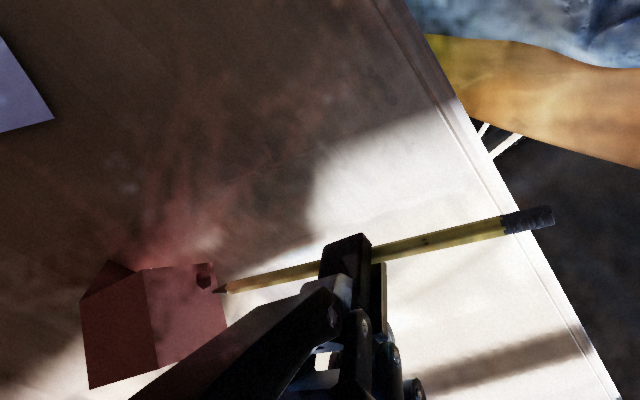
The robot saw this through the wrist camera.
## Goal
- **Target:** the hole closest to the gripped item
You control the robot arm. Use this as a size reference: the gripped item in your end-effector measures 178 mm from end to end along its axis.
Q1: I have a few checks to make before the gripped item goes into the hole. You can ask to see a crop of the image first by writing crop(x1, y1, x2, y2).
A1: crop(170, 250, 270, 350)
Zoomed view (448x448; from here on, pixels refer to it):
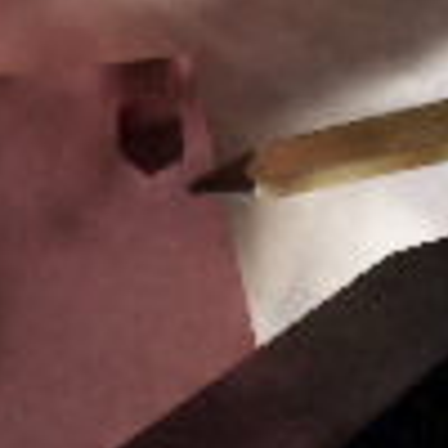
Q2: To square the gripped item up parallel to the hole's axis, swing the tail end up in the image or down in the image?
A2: up
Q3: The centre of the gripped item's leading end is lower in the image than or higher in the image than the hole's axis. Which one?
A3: lower
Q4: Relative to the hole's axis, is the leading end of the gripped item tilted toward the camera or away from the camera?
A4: away
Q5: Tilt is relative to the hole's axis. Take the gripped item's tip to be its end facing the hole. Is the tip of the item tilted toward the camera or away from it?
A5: away
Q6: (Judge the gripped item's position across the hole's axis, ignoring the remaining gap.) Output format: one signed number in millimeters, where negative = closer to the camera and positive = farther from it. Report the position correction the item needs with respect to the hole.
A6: -2.0
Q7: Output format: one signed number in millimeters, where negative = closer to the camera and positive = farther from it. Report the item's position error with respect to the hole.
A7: 2.0
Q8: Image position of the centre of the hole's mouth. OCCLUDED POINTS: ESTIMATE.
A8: (151, 134)
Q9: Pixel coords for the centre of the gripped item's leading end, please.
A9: (192, 188)
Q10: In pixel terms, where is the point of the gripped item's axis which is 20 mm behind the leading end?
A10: (290, 166)
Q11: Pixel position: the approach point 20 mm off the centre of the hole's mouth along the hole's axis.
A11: (254, 89)
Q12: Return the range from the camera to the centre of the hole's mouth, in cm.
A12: 21.7 cm
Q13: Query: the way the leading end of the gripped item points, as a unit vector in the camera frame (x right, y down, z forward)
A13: [-0.81, 0.29, 0.51]
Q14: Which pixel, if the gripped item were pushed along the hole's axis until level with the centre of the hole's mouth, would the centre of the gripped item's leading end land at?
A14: (184, 192)
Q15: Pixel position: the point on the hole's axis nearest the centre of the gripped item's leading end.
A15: (159, 131)
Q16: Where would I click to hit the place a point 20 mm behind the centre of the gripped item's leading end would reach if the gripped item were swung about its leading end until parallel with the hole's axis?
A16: (297, 145)
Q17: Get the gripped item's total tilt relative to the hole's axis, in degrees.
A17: 9
